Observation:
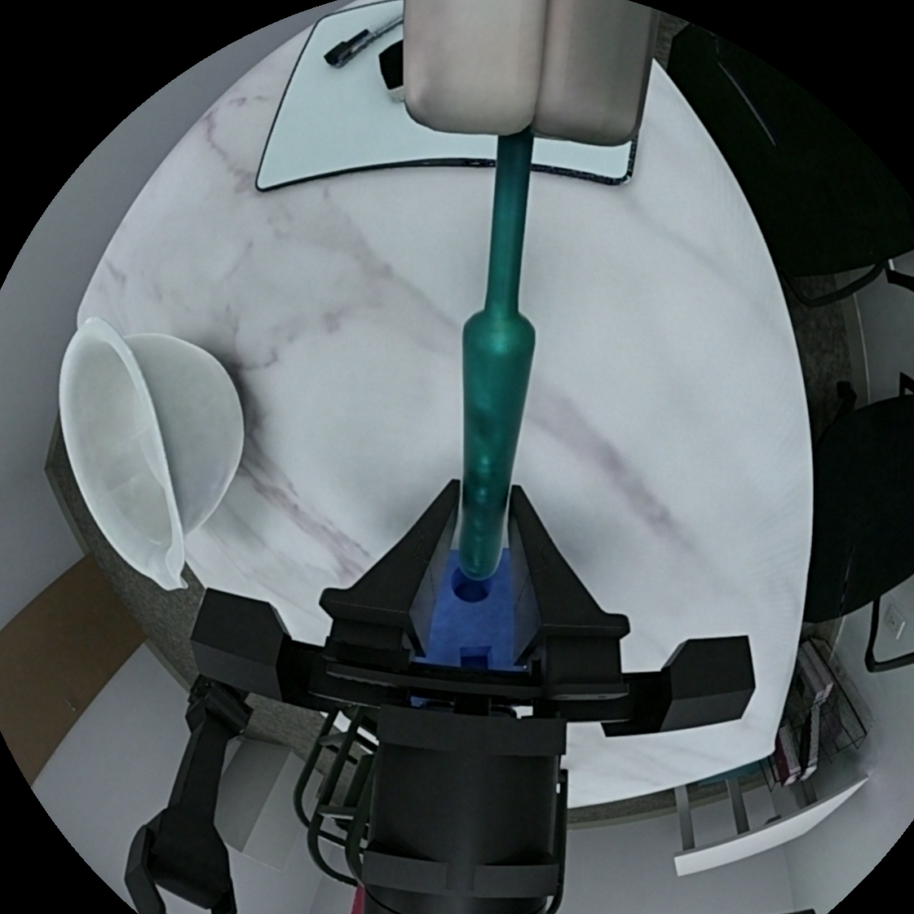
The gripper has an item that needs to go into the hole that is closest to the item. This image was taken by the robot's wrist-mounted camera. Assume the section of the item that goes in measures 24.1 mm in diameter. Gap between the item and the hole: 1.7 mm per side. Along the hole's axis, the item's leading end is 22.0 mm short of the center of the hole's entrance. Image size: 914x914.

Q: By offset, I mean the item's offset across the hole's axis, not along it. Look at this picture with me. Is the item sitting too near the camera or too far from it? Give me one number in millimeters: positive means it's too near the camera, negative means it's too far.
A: -3.5 mm
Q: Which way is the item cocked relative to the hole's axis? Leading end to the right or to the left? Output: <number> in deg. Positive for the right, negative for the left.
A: 1
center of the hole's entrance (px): (471, 582)
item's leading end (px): (478, 564)
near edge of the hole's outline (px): (469, 602)
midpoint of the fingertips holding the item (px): (489, 486)
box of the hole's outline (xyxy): [450, 562, 493, 602]
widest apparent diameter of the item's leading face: 37 px
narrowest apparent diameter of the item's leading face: 33 px
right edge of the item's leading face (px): (496, 566)
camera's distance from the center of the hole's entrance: 23.7 cm
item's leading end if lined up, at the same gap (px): (473, 568)
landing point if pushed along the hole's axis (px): (476, 577)
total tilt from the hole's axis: 1°
